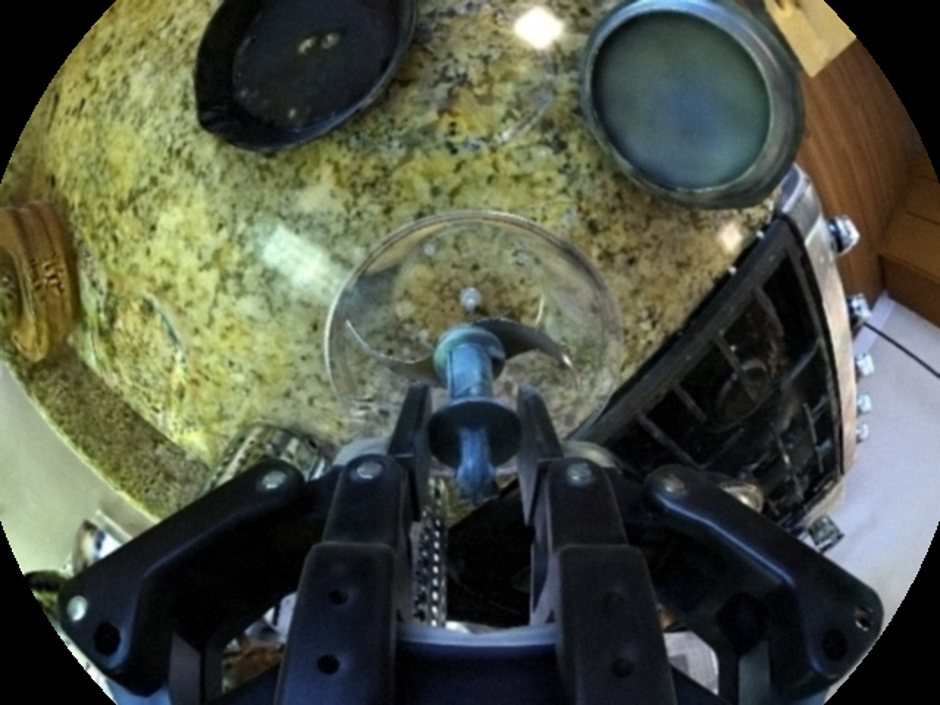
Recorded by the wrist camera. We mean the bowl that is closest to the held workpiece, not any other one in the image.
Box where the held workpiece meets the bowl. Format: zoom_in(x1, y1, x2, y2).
zoom_in(160, 100, 700, 640)
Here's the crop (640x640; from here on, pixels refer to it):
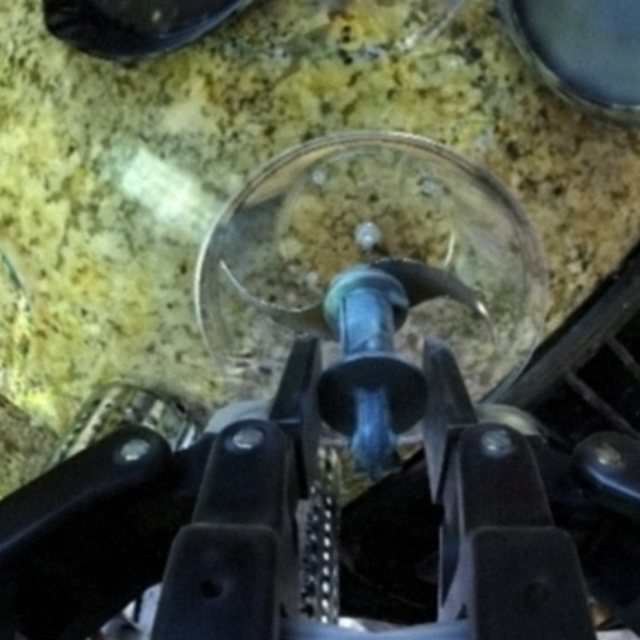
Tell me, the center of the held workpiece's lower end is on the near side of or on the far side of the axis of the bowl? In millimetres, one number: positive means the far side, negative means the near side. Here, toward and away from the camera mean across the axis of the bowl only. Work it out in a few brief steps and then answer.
Leading end at [365, 296], bowl at [372, 320]
Gap along the axis ≈ 0.7 mm
Pushed straight in, it lands at [365, 295]
Its miss has a component of 26.2 px to the near side
Scale that way ≈ 2.41 px/mm
Offset = 26.2 / 2.41 = 10.9 mm
Final answer: -10.9
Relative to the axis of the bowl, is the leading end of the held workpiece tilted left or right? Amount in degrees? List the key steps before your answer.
Leading end at [365, 296]
50 mm back along its center line: [366, 388]
If it were straight, that would be at [370, 387]
The difference has a component of 4.5 px left
At about 3.99 px/mm, that's 4.5 / 3.99 = 1.1 mm
Its tail end leans asin(1.1 / 50) = 1° that way, so its leading end points right
Final answer: 1° right
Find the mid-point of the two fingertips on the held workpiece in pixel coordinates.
[372, 370]
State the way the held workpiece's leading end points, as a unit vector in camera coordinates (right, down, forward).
[0.00, -0.47, 0.88]
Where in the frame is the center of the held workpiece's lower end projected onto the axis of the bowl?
[372, 322]
